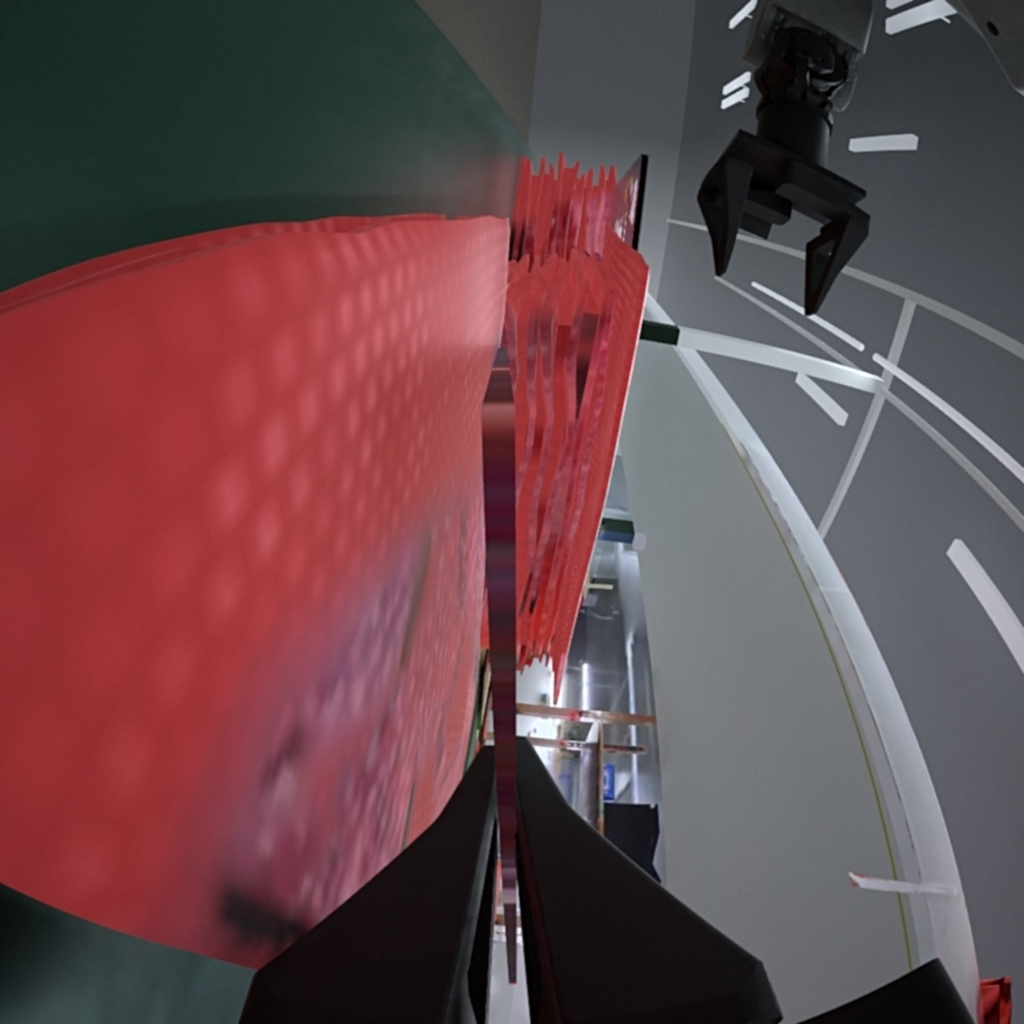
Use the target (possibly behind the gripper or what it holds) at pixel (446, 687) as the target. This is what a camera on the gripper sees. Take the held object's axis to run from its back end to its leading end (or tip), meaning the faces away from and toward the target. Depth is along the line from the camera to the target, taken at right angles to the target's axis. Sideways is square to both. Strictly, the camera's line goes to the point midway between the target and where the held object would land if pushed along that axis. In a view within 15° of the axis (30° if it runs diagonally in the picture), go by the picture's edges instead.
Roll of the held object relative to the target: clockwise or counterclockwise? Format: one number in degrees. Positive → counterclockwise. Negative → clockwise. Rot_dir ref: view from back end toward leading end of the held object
-11
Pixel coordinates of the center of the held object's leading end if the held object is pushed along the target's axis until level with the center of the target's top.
(448, 695)
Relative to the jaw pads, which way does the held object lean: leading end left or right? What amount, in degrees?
90° left
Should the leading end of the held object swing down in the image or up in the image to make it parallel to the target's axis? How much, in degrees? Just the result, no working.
8° up
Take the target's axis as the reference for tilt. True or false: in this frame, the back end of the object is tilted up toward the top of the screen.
True
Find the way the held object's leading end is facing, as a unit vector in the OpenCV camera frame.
[-1.00, 0.01, -0.01]
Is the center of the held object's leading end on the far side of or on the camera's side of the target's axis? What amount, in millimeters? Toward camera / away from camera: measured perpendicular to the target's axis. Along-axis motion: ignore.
Unclear from this view: somewhere between 2.0 mm to the camera's side and 11.0 mm to the far side. A closer look or another angle would help.
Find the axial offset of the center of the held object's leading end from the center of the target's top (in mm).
20.1
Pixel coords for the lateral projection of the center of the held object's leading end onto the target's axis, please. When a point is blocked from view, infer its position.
(503, 695)
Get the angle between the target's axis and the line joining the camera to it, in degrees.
83
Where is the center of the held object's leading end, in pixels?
(502, 703)
